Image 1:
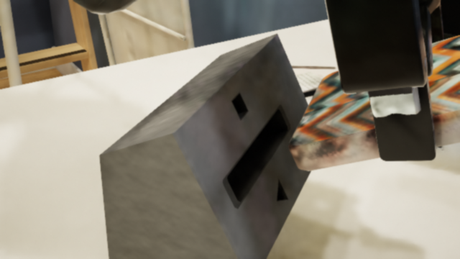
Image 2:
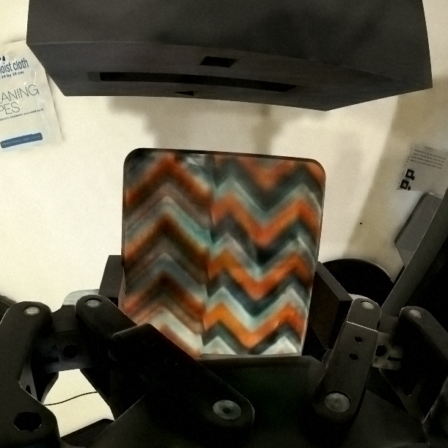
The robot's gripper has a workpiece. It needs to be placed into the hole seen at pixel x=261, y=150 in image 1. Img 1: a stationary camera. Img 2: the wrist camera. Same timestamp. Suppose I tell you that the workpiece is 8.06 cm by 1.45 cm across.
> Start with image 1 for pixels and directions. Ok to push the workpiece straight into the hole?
No. Roll the workpiece 5° clockwise, as seen from its rear end. Shift the workpiece 10 mm down in the image and 7 mm closer to the camera. Then push it straight in.
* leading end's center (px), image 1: [310, 119]
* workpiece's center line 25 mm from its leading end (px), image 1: [355, 108]
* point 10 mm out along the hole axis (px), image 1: [277, 146]
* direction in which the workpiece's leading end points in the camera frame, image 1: [-0.82, 0.21, 0.53]
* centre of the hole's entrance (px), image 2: [200, 80]
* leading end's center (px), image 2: [227, 152]
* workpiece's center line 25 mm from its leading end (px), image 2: [224, 215]
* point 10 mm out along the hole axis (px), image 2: [200, 103]
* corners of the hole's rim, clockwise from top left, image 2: [99, 72], [299, 85], [284, 92], [100, 81]
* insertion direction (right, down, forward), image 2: [0.01, -0.98, -0.18]
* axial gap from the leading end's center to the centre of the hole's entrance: 30 mm
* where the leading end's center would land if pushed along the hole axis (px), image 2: [227, 78]
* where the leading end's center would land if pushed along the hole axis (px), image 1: [262, 132]

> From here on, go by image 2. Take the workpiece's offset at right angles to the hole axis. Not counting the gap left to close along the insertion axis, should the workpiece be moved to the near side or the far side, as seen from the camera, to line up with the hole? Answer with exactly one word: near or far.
far

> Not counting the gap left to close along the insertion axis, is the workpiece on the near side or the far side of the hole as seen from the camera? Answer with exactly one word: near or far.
near
